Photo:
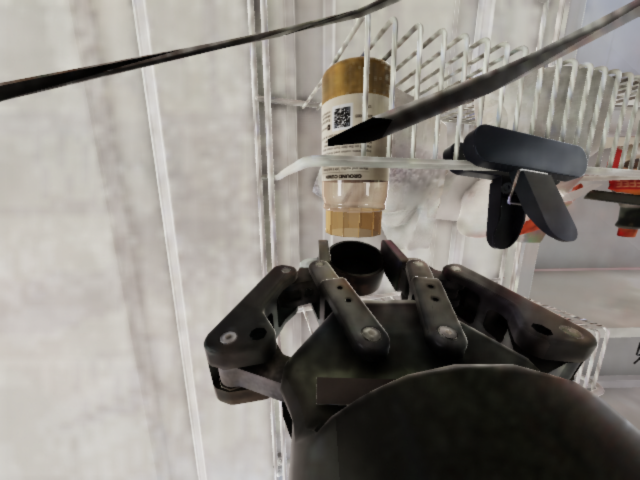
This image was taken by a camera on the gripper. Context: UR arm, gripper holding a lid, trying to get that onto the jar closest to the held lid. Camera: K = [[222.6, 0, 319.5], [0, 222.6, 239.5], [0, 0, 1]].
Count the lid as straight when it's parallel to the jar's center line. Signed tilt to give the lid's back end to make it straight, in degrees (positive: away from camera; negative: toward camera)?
-20°
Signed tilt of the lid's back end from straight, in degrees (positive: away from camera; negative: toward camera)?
+20°
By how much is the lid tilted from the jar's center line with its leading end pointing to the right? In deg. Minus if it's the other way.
5
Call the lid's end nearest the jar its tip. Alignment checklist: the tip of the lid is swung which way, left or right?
right
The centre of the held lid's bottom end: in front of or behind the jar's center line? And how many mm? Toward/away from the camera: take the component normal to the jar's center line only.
Can't tell exactly from this view: somewhere between 1.0 mm behind and 18.0 mm behind. I'd look again from closer, or from another side.
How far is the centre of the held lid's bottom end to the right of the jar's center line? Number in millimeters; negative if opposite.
2.4
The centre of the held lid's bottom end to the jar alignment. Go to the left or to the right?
Left
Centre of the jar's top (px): (353, 232)
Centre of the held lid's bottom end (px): (355, 256)
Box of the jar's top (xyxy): [326, 228, 380, 237]
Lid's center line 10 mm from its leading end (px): (354, 266)
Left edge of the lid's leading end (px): (325, 253)
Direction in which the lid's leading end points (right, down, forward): [0.03, -0.84, -0.53]
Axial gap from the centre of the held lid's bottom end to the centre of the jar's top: 18.7 mm
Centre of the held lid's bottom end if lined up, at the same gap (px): (352, 257)
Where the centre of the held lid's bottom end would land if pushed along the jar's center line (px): (356, 231)
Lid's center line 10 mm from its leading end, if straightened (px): (355, 269)
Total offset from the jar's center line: 4.0 mm
